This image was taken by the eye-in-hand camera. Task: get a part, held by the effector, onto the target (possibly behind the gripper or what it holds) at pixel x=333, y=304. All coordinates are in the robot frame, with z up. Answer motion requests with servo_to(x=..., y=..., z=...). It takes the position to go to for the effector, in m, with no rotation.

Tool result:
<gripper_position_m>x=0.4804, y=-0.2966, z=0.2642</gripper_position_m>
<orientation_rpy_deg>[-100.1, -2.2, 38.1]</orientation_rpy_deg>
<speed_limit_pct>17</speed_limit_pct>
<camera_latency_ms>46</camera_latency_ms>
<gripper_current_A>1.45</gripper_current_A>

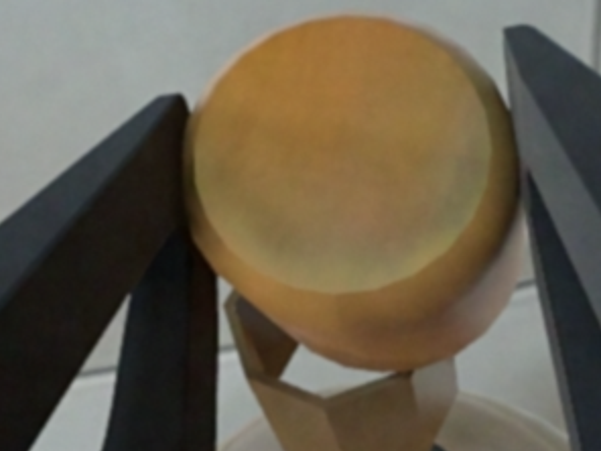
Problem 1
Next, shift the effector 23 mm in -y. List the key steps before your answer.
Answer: Now at x=0.4804, y=-0.2966, z=0.2642
Move by x=0.0000, y=-0.0230, z=0.0000
x: 0.4804 + 0.0000 = 0.4804
y: -0.2966 - 0.0230 = -0.3196
z: 0.2642 + 0.0000 = 0.2642
Answer: servo_to(x=0.4804, y=-0.3196, z=0.2642)

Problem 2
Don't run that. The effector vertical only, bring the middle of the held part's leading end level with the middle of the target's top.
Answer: servo_to(x=0.4804, y=-0.2966, z=0.2566)
